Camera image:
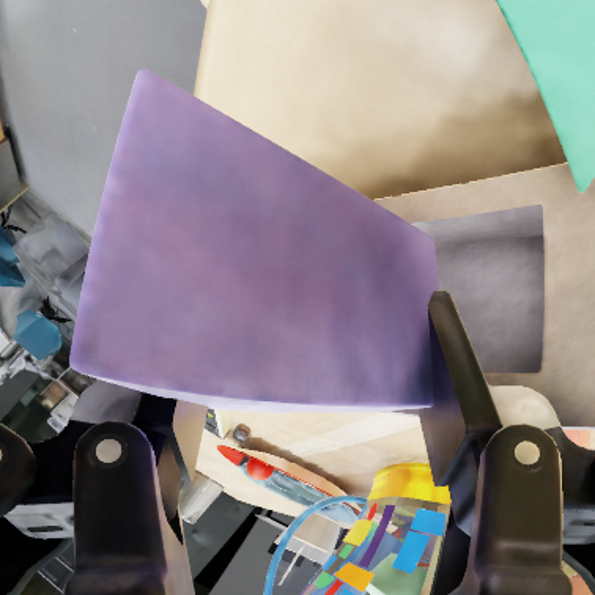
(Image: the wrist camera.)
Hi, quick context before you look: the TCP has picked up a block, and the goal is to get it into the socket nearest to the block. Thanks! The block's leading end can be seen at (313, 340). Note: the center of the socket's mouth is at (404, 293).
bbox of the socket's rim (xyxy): [291, 203, 543, 373]
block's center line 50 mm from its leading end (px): (139, 299)
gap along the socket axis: 13.7 mm
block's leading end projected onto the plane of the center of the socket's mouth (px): (345, 346)

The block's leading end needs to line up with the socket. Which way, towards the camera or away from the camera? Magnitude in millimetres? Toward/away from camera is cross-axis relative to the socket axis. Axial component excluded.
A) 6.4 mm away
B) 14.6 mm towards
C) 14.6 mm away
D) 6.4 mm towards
B

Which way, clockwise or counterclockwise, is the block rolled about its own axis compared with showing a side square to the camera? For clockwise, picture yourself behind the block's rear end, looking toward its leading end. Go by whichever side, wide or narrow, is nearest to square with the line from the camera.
counterclockwise

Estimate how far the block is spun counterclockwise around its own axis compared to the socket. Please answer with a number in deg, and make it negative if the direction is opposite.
10.7

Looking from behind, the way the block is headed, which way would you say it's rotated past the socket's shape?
Counterclockwise.
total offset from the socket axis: 23.1 mm
